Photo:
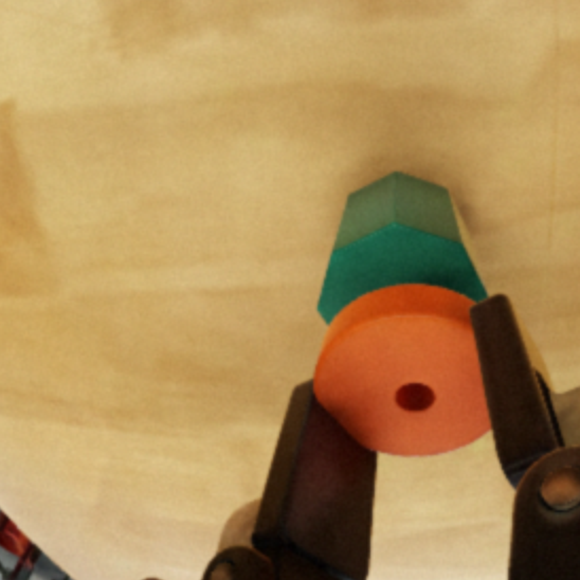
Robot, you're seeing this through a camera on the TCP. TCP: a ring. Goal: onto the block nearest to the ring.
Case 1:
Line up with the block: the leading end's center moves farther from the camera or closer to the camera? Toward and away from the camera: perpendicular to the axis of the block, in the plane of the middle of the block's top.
closer
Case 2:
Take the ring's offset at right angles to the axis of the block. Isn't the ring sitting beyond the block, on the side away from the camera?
Yes
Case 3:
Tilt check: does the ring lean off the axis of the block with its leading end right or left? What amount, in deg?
right, 1.9°
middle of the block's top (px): (401, 305)
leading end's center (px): (413, 362)
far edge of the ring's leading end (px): (415, 424)
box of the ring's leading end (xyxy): [321, 282, 505, 424]
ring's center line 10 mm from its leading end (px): (413, 396)
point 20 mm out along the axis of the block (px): (402, 362)
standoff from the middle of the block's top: 17.7 mm
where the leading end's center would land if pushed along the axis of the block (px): (411, 312)
